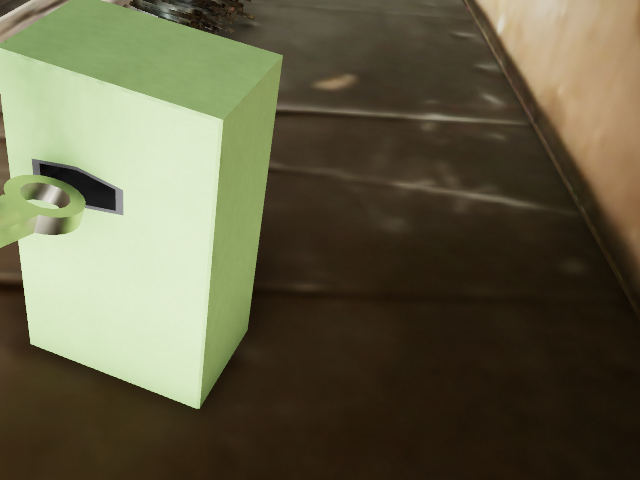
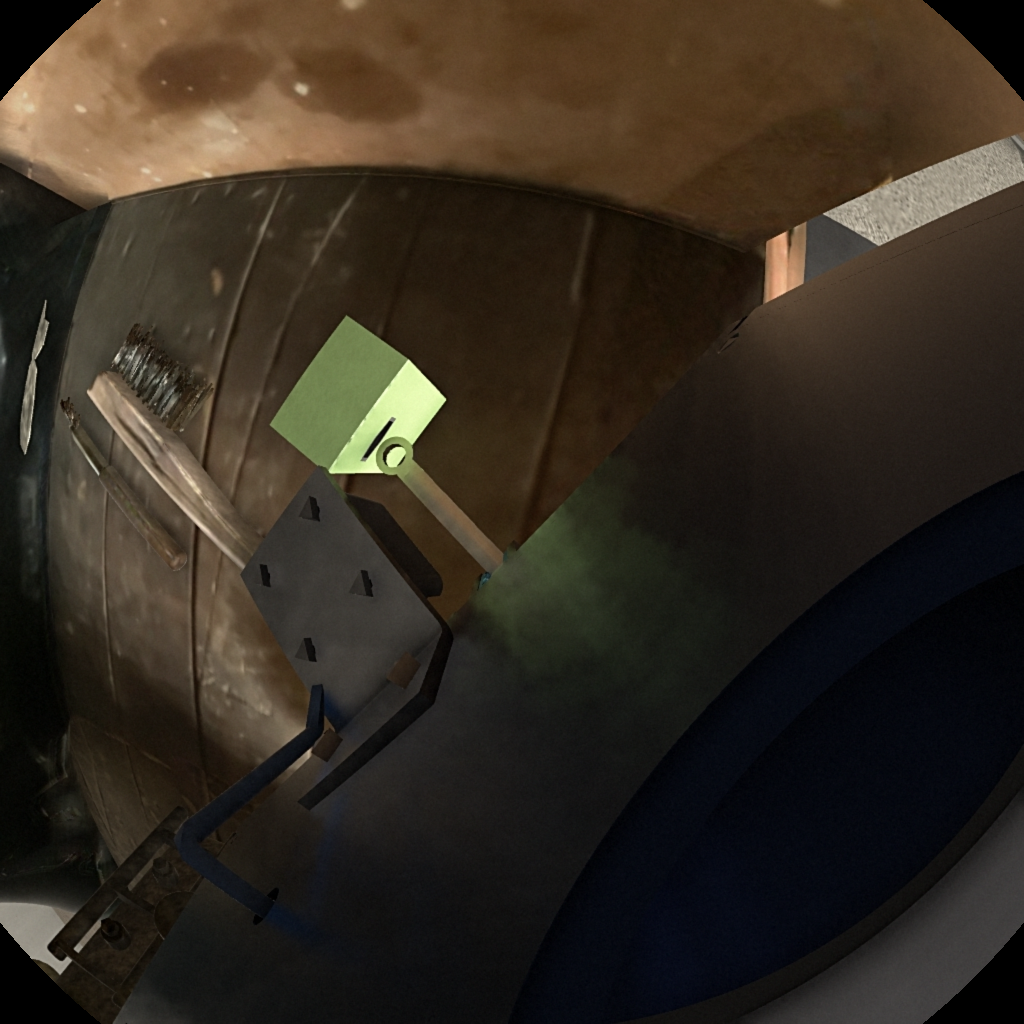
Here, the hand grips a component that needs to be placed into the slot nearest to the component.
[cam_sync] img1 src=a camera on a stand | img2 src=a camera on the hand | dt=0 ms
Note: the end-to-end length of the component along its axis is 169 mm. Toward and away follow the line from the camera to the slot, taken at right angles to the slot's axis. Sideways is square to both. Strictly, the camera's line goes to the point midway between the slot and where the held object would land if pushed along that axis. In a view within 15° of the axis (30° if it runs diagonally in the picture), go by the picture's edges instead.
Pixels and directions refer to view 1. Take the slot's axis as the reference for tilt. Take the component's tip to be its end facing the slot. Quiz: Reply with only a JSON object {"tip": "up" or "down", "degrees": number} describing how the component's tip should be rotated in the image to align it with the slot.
{"tip": "up", "degrees": 14}

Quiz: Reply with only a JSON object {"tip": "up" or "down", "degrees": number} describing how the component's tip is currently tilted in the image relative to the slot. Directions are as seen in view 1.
{"tip": "down", "degrees": 14}

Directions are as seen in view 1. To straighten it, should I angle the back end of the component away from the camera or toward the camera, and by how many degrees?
Away from the camera, 9 degrees

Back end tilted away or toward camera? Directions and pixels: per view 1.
toward

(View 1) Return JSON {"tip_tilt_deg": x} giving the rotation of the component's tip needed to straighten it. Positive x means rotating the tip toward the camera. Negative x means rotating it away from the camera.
{"tip_tilt_deg": 9}
